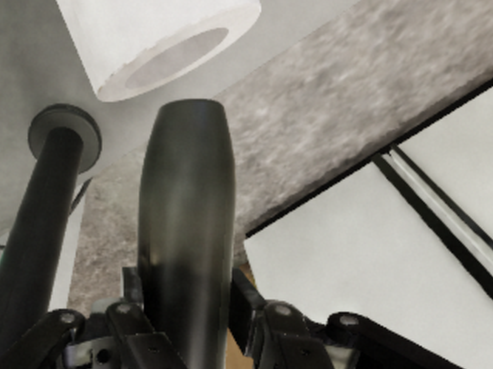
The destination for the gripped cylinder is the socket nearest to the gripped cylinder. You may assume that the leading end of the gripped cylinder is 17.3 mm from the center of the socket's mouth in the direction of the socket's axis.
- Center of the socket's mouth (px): (174, 61)
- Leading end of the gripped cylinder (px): (190, 105)
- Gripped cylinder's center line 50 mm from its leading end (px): (184, 233)
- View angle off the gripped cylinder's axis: 77°
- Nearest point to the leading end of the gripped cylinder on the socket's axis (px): (190, 105)
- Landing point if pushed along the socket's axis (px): (174, 61)
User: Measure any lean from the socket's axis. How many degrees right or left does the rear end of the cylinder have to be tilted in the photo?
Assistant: 23° right.
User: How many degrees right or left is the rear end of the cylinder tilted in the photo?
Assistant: 23° left.
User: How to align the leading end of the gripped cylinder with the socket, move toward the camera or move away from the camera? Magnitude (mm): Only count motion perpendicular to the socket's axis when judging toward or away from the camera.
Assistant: Unclear from this view: probably between 3.0 mm toward and 9.0 mm away. I'd look again from closer, or from another side.
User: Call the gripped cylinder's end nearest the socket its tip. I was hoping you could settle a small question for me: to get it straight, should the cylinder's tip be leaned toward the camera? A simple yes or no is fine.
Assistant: Yes
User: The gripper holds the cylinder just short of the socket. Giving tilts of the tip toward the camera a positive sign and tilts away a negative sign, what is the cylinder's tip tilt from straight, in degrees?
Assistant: -8°
